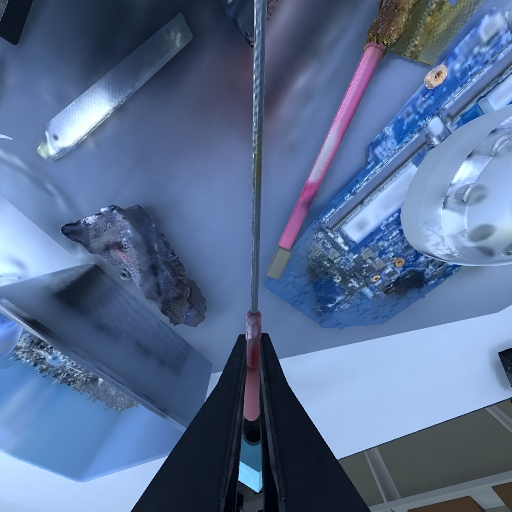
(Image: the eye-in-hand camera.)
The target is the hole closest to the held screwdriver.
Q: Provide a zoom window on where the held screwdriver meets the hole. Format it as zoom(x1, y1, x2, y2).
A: zoom(190, 380, 290, 480)
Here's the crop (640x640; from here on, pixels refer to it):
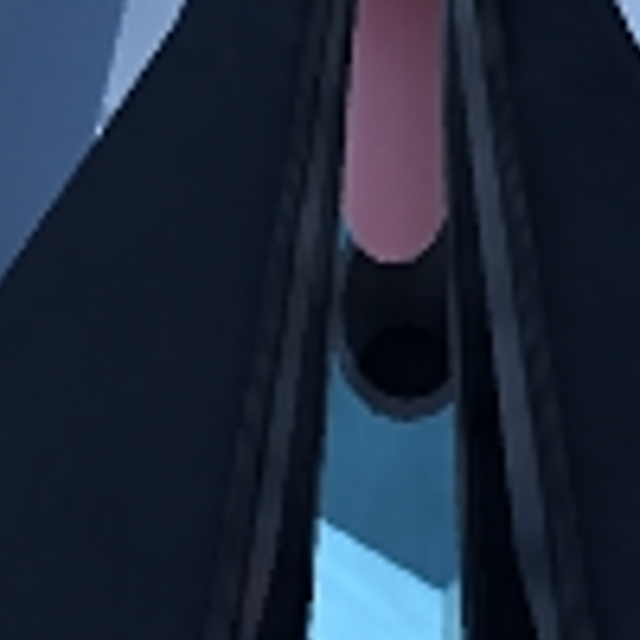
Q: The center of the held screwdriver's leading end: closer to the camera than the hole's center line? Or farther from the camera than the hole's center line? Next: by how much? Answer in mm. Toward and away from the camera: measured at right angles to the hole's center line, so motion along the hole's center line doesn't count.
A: 2.0 mm closer
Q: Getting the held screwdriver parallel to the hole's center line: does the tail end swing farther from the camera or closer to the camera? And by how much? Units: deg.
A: 1° closer
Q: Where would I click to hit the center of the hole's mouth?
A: (407, 301)
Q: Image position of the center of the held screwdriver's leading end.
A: (394, 203)
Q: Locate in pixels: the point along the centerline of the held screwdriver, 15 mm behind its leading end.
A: (396, 112)
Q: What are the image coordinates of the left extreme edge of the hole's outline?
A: (340, 299)
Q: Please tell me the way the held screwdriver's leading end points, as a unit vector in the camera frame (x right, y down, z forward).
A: [-0.02, 0.95, 0.31]
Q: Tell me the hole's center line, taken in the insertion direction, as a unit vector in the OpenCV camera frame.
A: [-0.02, 0.95, 0.32]
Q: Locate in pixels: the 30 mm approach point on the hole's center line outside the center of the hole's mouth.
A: (411, 141)
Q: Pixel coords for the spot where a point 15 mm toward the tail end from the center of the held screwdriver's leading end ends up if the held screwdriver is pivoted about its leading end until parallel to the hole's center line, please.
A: (395, 115)
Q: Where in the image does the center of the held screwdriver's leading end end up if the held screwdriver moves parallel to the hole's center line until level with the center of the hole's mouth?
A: (392, 324)
